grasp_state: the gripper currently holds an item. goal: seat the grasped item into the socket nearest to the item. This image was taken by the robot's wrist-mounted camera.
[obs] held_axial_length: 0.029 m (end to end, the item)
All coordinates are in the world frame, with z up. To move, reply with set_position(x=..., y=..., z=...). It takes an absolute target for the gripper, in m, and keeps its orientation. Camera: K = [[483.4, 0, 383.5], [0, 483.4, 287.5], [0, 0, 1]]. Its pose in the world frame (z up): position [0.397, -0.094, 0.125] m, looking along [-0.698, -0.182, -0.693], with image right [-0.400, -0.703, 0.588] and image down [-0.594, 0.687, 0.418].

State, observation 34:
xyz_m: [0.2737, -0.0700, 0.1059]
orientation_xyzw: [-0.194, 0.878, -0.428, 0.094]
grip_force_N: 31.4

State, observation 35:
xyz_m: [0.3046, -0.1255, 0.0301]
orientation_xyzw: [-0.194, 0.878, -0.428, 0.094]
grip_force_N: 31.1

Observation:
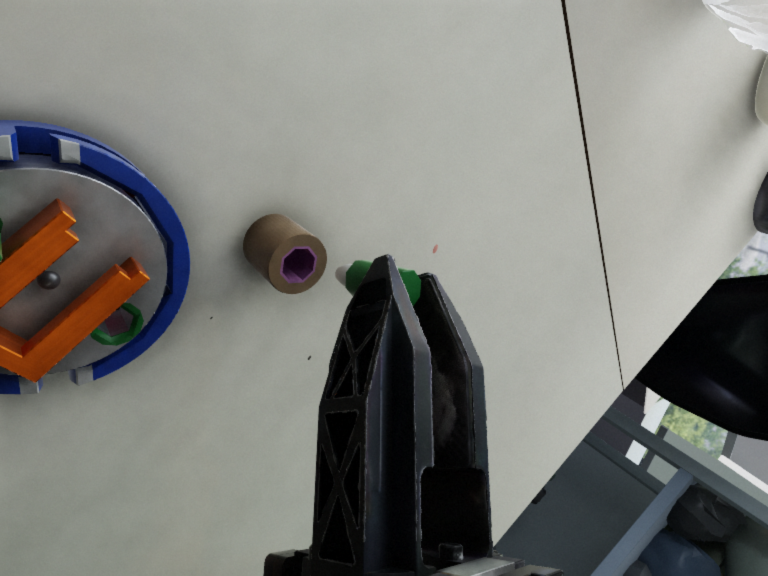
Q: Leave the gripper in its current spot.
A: set_position(x=0.3046, y=-0.1255, z=0.0301)
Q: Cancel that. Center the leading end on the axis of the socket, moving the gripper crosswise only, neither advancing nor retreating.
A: set_position(x=0.3025, y=-0.1195, z=0.0301)
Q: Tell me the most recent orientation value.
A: [-0.194, 0.878, -0.428, 0.094]
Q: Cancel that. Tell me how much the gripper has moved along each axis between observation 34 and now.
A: [0.0309, -0.0555, -0.0758]
